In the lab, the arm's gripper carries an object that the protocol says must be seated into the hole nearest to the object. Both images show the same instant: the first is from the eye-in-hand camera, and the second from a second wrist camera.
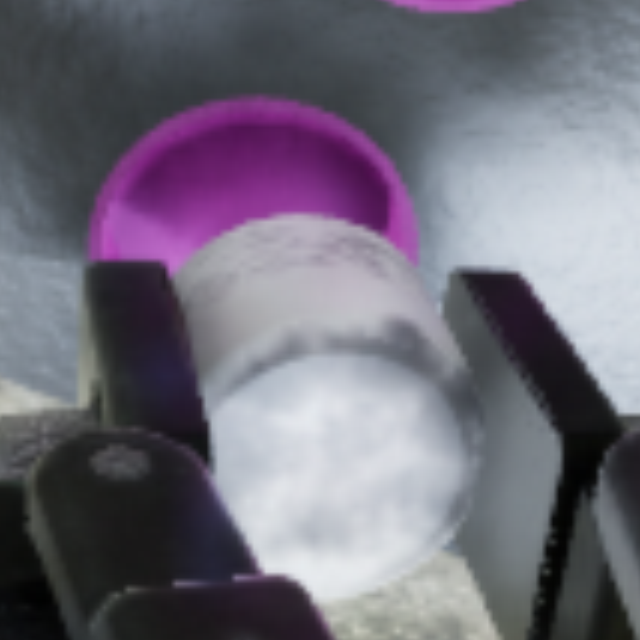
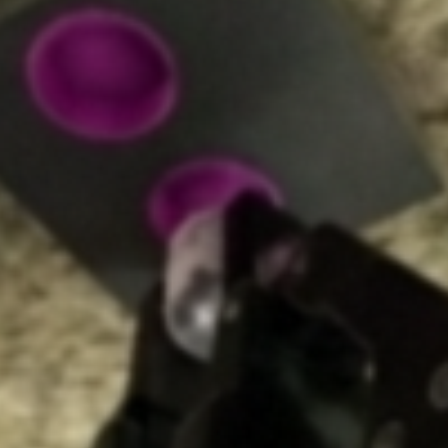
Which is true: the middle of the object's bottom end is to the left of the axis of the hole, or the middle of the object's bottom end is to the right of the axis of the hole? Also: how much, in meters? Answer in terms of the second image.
0.0043 m right

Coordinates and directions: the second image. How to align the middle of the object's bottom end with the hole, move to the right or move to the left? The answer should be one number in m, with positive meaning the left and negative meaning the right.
0.0043

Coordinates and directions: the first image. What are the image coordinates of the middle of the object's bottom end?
[290, 354]

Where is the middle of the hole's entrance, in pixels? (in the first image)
[253, 252]

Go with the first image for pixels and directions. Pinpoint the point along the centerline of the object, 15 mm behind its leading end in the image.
[316, 432]

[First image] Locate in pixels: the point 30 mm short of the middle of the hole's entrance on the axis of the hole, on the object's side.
[264, 394]

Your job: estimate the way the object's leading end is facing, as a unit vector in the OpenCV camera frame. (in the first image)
[0.02, -0.37, 0.93]

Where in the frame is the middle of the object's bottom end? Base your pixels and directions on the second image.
[229, 256]

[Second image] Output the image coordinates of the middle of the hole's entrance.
[214, 213]

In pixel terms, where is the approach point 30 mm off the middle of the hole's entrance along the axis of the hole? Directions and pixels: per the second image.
[208, 300]

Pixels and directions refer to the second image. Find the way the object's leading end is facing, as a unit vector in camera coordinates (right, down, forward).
[-0.04, -0.50, 0.86]

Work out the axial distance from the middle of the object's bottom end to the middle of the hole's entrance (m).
0.0163

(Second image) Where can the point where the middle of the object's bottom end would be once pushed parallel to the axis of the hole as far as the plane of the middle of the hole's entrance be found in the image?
[231, 211]

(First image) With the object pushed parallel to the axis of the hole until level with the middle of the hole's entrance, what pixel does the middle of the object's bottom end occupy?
[282, 280]
